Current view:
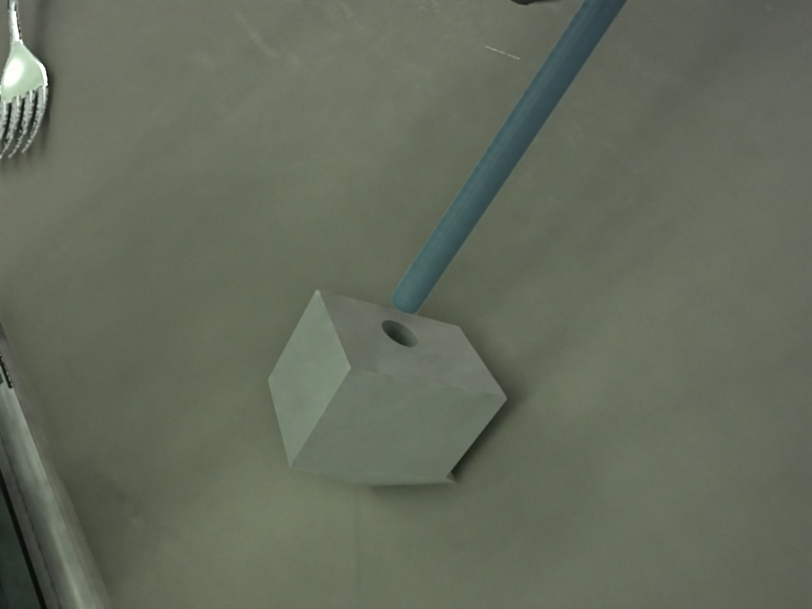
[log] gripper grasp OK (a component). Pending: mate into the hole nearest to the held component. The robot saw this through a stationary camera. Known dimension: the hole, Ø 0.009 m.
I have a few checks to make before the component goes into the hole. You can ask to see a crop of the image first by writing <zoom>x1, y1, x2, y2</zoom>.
<zoom>290, 160, 530, 400</zoom>
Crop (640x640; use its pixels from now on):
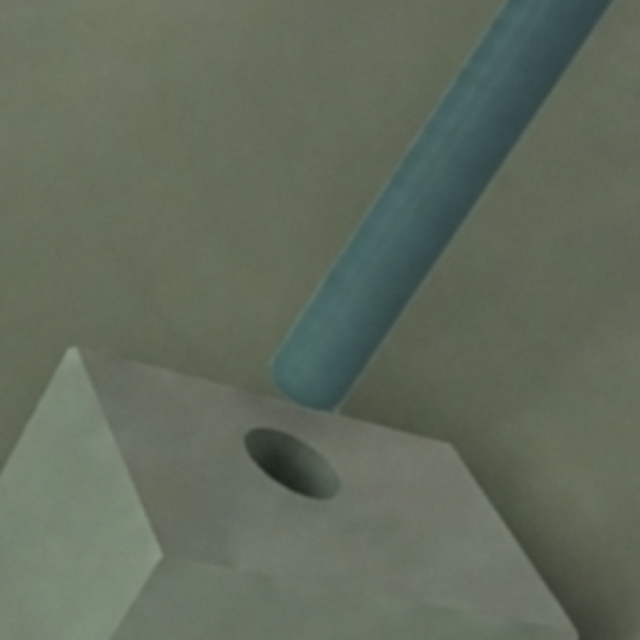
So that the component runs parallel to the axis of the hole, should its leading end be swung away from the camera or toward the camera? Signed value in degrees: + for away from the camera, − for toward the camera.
3.4
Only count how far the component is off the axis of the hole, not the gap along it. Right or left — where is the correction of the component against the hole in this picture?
Right
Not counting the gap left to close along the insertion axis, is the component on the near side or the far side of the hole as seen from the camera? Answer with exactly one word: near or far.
near
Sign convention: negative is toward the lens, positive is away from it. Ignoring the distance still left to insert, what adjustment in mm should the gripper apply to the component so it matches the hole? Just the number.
1.3
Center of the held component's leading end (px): [298, 393]
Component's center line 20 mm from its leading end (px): [437, 185]
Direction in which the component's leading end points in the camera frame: [-0.52, 0.78, 0.34]
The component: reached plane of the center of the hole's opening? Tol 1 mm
No
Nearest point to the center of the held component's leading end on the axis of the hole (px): [329, 405]
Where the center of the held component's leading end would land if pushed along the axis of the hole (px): [262, 452]
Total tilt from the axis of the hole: 3.7°
